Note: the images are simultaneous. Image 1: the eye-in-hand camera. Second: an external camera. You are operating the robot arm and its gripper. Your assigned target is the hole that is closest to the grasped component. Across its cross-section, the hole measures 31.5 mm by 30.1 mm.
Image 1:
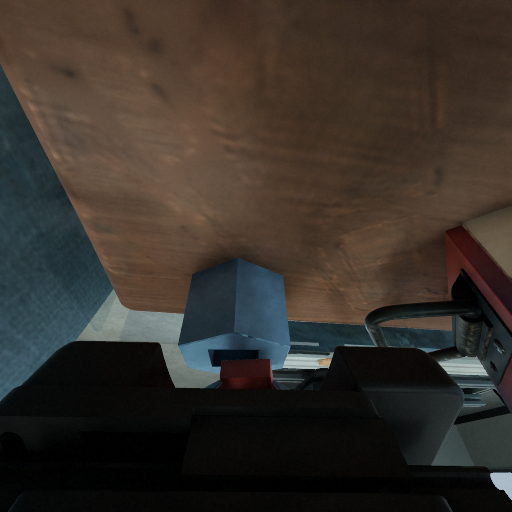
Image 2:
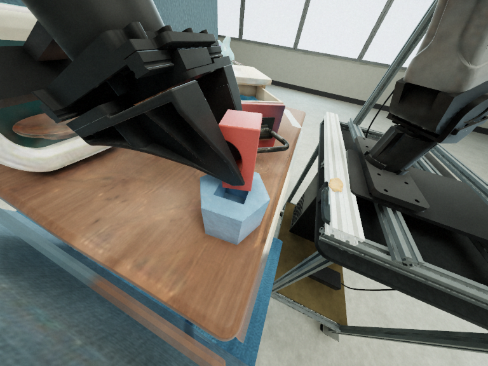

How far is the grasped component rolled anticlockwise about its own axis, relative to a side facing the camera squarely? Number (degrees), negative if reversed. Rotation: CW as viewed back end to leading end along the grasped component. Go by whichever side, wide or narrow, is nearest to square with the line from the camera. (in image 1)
8
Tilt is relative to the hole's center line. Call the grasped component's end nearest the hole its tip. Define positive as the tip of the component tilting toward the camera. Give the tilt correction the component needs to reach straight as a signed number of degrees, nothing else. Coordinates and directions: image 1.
3
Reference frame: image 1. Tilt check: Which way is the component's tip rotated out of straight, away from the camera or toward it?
The tip is rotated 3° away from the camera.
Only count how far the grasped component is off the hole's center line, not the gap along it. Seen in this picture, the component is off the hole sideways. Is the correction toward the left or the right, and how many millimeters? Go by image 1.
Toward the left, 8.5 mm
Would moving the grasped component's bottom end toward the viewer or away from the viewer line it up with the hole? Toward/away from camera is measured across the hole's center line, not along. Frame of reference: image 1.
Toward
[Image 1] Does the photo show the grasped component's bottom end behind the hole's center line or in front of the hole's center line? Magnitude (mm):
1.8 mm behind
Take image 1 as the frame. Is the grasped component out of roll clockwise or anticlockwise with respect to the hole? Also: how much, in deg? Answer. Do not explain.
9° anticlockwise
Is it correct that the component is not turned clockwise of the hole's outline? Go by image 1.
Yes
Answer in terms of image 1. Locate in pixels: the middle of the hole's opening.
(235, 358)
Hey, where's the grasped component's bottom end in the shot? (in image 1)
(248, 367)
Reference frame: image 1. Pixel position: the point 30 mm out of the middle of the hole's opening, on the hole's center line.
(232, 414)
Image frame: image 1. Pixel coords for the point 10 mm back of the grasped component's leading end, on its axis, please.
(248, 385)
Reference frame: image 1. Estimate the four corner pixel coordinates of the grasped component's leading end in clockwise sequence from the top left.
(221, 359), (270, 358), (273, 375), (229, 376)
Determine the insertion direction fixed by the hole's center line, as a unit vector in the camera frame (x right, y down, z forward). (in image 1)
[-0.01, -0.74, 0.67]
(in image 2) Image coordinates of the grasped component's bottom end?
(238, 179)
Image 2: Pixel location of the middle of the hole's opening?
(234, 187)
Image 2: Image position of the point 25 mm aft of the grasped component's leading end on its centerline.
(240, 159)
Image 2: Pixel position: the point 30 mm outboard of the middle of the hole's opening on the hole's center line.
(236, 164)
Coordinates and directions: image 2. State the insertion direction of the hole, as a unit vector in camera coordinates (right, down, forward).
[-0.12, 0.69, 0.72]
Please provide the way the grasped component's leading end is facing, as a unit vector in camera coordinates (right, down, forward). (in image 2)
[-0.06, 0.69, 0.72]
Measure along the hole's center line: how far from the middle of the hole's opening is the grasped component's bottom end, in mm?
4.9 mm
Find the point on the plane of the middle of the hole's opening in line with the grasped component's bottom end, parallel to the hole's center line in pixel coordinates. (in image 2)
(238, 182)
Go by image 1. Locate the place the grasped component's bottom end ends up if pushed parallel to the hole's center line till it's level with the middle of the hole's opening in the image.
(248, 359)
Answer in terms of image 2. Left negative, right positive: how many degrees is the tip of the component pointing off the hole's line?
3°
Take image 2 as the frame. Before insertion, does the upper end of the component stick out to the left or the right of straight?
left
